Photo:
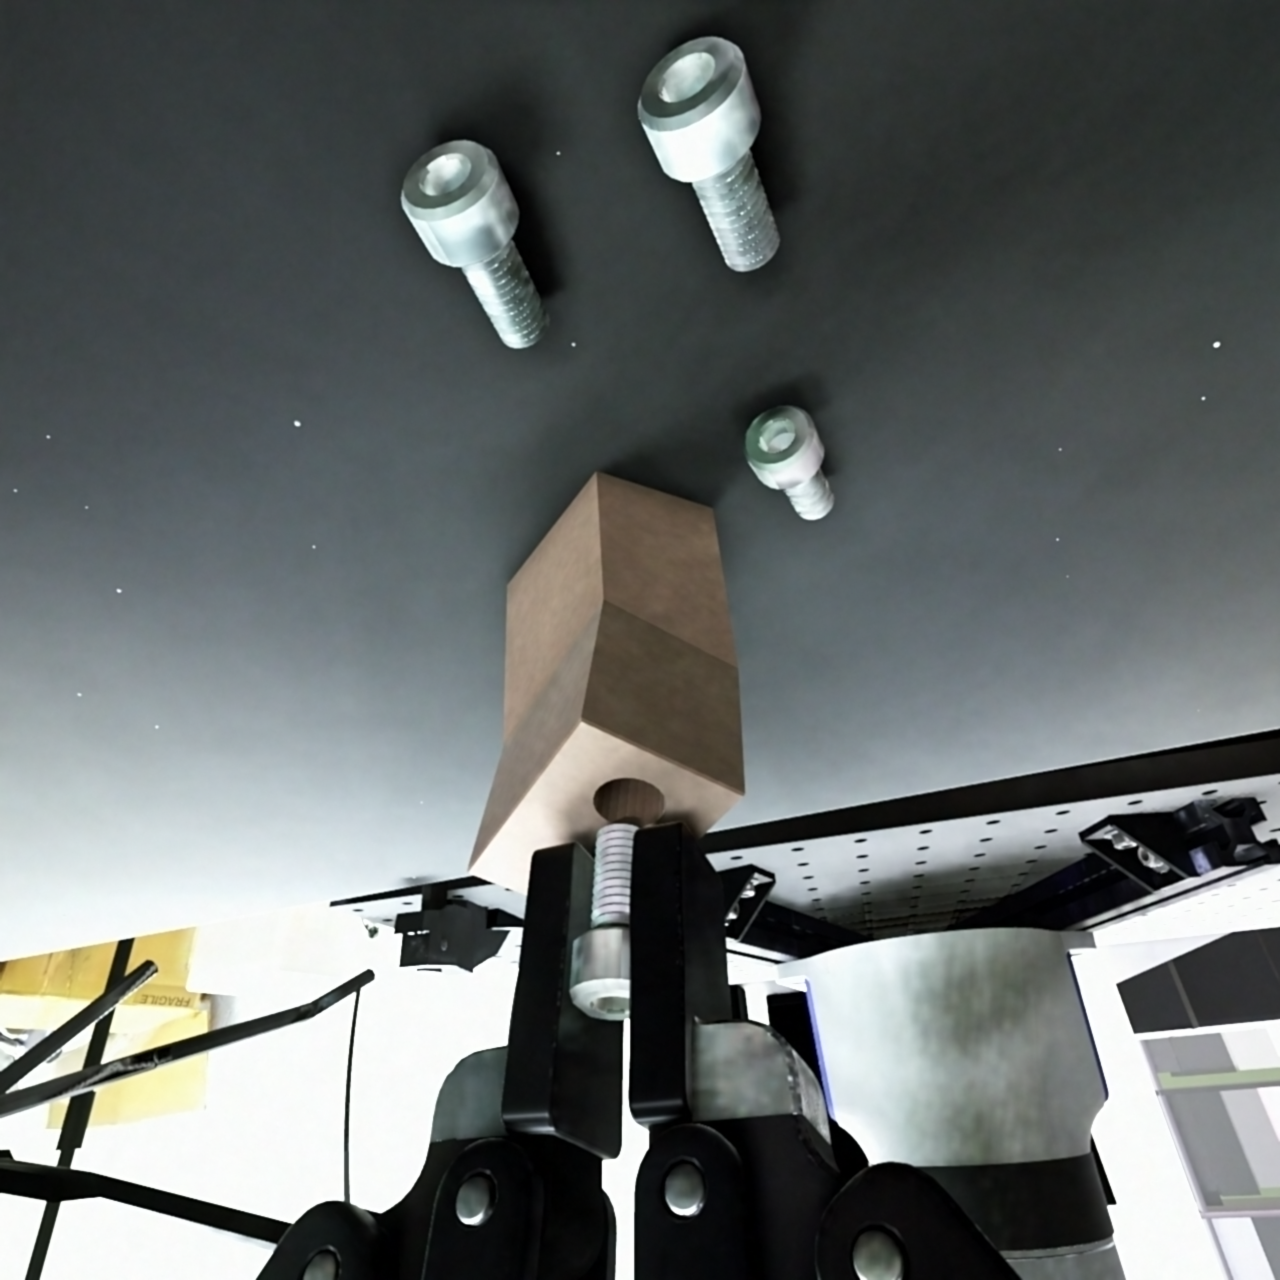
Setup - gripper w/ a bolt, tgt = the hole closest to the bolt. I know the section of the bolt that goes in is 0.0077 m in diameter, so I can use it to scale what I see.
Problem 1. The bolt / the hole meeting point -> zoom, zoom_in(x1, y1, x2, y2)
zoom_in(470, 690, 780, 1000)
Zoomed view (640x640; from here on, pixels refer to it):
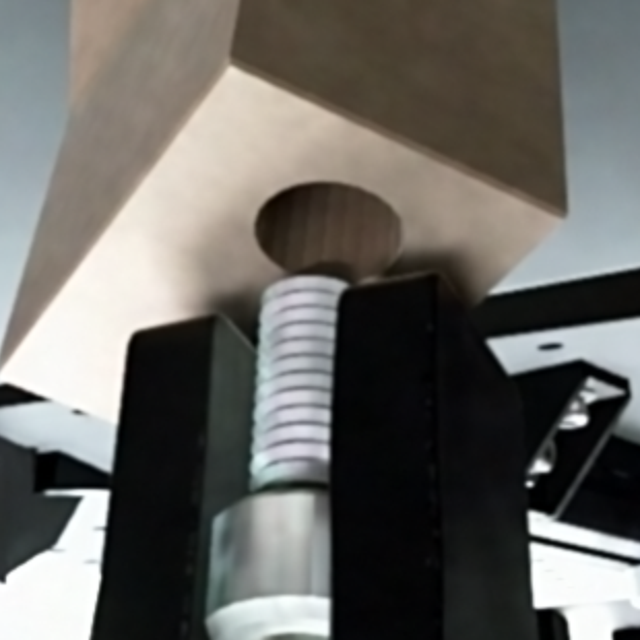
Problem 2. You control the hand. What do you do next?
Swing the bolt's rear end 3 degrees to the left and 8 degrees toward the viewer, pivoting on its leading end. Move the bolt 6.8 mm toward the viewer. Then slide it straight in.
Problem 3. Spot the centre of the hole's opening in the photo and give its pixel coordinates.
[329, 233]
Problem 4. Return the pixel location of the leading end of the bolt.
[312, 303]
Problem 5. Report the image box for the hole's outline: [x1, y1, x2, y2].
[253, 181, 404, 283]
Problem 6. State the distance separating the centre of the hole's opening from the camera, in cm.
11.7 cm
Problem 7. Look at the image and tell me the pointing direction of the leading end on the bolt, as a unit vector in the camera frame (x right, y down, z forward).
[0.02, -0.71, 0.70]
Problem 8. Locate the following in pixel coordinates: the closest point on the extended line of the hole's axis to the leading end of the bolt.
[328, 244]
